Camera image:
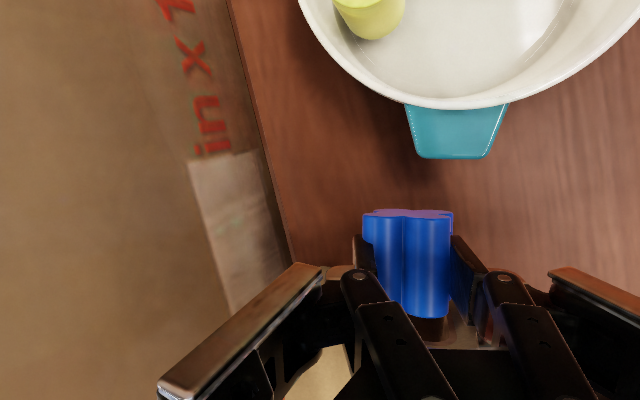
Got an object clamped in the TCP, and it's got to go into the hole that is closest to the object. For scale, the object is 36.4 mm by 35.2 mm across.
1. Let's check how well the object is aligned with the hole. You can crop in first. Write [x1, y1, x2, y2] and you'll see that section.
[250, 140, 480, 370]
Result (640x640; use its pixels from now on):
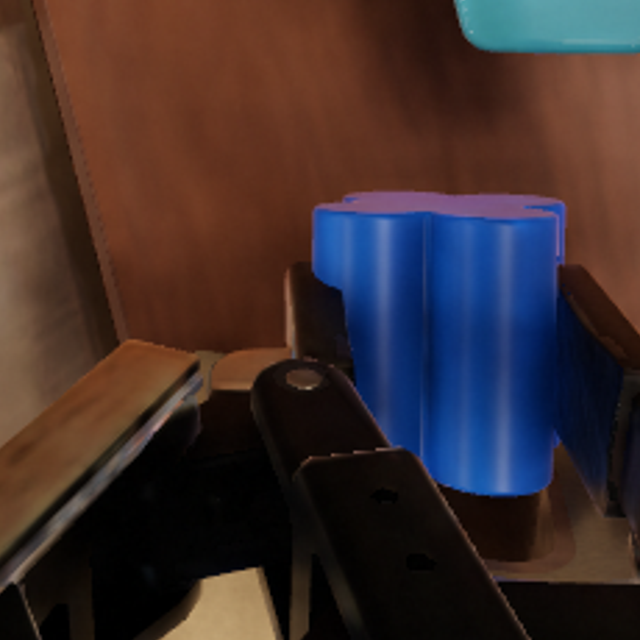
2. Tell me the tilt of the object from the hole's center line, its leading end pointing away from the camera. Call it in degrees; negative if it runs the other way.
-8
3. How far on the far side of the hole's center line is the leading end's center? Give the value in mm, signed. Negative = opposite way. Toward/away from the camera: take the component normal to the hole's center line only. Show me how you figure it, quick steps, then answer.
Leading end at x=437, y=448, hole at x=433, y=488
Gap along the axis ≈ 8.0 mm
Pushed straight in, it lands at x=432, y=493
Its miss has a component of 5.3 px towards the camera
Scale that way ≈ 3.09 px/mm
Offset = 5.3 / 3.09 = 1.7 mm
Answer: -1.7
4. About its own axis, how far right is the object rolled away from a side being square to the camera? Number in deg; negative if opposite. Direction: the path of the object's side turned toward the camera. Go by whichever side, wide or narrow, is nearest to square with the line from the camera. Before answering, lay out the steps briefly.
Across its leading end, its midline runs from x=327, y=434 to x=556, y=464
Square to the camera, that would run from x=324, y=439 to x=556, y=458
So it's rolled about 9° left
Answer: -9
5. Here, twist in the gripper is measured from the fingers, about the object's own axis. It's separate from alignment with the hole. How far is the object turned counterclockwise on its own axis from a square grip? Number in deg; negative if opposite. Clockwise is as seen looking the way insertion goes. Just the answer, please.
-19
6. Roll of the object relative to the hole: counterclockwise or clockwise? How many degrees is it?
11° clockwise
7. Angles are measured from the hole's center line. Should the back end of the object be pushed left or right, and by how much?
Right, 5°
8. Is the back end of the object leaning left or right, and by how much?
Left, 5°
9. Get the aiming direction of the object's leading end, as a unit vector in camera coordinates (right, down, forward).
[0.00, 1.00, 0.07]
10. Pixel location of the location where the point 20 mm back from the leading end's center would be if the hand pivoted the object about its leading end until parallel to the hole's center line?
x=451, y=332
